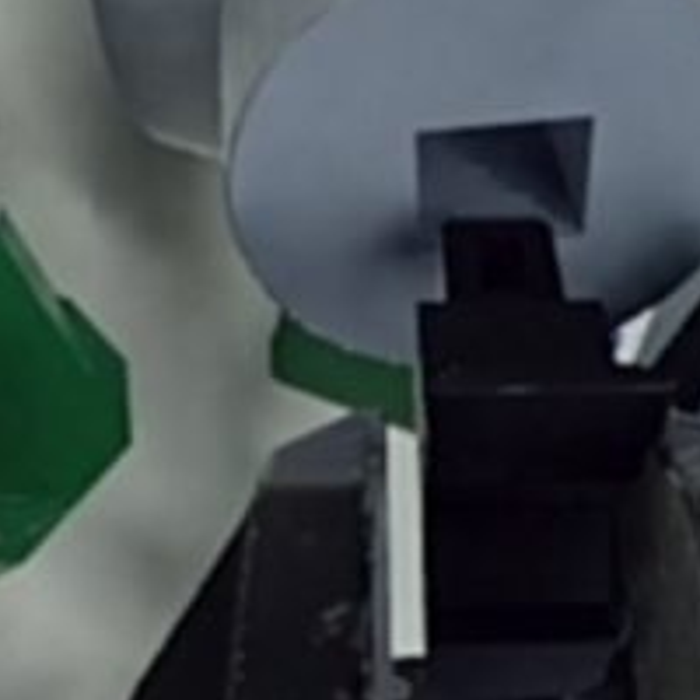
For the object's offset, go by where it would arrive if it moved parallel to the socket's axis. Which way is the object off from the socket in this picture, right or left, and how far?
Left, 3 mm
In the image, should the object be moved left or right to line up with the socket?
Right
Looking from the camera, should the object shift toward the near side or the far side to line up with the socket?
Near side
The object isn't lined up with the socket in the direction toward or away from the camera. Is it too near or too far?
Too far
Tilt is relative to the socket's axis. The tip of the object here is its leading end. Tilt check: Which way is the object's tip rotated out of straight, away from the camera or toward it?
The tip is rotated 5° away from the camera.
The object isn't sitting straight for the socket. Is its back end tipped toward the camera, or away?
Toward
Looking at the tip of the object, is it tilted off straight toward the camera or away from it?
Away
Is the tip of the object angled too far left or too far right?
Too far right
